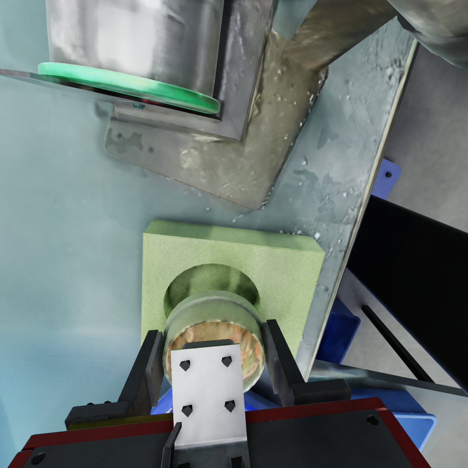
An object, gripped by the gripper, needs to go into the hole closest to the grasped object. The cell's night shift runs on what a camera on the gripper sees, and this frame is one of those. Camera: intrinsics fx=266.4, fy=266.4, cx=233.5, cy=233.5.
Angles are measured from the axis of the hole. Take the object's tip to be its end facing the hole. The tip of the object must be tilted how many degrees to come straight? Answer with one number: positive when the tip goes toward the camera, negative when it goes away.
+4°

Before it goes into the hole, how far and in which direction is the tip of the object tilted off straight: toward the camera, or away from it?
4° away from the camera

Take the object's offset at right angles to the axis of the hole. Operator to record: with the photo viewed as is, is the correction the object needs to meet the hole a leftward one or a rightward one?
Leftward

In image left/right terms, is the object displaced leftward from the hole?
No

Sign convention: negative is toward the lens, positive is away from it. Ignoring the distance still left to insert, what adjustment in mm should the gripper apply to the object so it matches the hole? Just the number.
-16.5

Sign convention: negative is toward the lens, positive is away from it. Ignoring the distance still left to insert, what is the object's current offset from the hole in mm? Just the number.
16.5
